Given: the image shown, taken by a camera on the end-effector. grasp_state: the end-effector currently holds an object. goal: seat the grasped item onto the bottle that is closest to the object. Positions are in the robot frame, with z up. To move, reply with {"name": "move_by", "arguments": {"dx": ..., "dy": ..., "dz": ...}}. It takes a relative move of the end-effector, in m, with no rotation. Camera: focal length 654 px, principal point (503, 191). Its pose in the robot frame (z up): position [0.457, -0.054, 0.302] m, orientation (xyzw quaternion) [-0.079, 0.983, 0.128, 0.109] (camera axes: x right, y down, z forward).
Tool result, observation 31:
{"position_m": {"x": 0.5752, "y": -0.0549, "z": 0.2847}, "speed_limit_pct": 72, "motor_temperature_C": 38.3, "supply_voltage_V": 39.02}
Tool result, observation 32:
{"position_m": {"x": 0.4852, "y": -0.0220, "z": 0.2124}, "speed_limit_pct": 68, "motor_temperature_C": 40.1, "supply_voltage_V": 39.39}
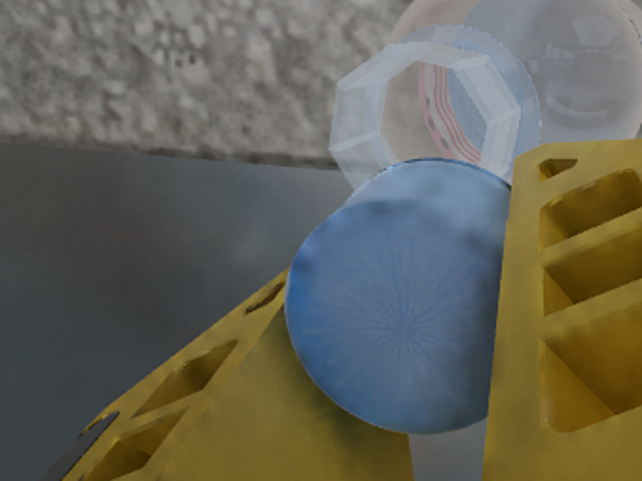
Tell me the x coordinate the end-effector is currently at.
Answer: 0.4852
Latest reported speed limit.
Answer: 68%
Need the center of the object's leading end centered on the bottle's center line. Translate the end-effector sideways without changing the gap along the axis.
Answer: {"name": "move_by", "arguments": {"dx": 0.0083, "dy": -0.0167, "dz": 0.0000}}
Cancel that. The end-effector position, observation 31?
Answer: {"x": 0.5752, "y": -0.0549, "z": 0.2847}
